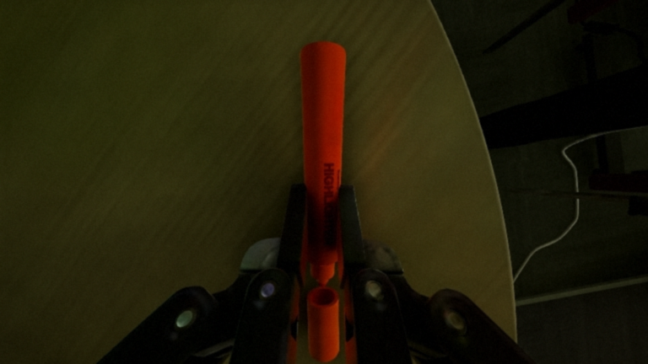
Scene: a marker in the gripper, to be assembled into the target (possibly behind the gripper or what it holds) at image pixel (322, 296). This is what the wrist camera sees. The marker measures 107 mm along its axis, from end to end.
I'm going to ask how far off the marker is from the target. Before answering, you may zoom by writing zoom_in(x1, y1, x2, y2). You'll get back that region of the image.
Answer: zoom_in(250, 220, 370, 340)
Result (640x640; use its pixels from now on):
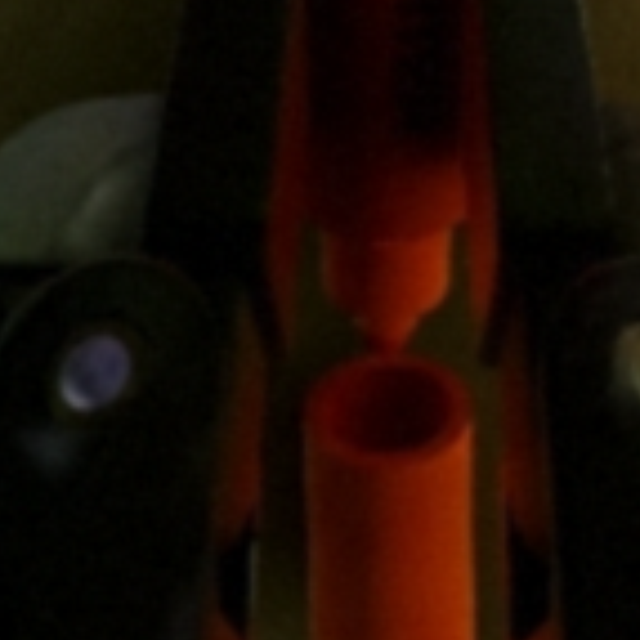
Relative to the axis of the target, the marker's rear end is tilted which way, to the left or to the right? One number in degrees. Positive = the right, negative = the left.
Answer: 1
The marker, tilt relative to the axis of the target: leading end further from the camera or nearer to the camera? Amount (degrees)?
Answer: further, 7°
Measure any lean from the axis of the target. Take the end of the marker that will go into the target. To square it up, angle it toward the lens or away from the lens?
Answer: Toward the lens
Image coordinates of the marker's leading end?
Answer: (385, 363)
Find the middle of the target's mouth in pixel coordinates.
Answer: (387, 405)
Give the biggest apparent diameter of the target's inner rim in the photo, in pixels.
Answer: 129 px
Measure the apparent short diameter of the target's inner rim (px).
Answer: 86 px
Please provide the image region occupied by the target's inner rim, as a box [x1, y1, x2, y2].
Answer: [323, 365, 451, 451]
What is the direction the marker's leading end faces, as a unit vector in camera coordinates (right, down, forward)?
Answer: [0.00, 0.98, 0.18]
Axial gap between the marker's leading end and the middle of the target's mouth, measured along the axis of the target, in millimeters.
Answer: 4.0 mm
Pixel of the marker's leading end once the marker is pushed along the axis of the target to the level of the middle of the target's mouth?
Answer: (386, 403)
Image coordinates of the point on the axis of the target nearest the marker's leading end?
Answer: (386, 365)
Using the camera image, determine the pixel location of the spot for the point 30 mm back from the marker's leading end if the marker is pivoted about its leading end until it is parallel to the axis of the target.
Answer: (378, 52)
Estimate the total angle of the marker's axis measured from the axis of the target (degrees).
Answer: 7°
